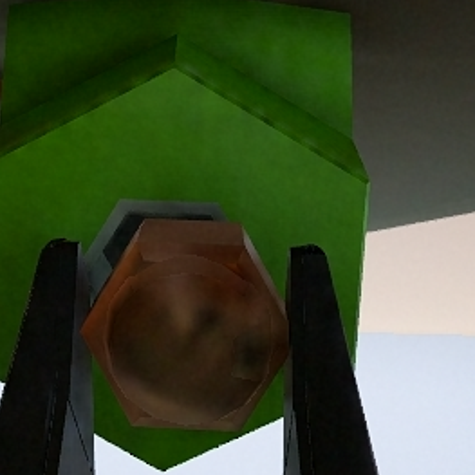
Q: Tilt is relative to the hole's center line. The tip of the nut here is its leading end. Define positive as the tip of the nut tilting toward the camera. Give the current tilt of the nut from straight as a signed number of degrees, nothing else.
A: -13

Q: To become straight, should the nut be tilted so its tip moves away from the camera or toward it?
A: It should be tilted so its tip moves toward the camera.

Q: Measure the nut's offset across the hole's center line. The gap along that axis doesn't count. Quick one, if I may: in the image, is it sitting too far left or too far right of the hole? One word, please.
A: right

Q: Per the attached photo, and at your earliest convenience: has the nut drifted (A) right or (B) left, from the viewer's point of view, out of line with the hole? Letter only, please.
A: A

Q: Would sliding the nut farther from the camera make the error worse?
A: No
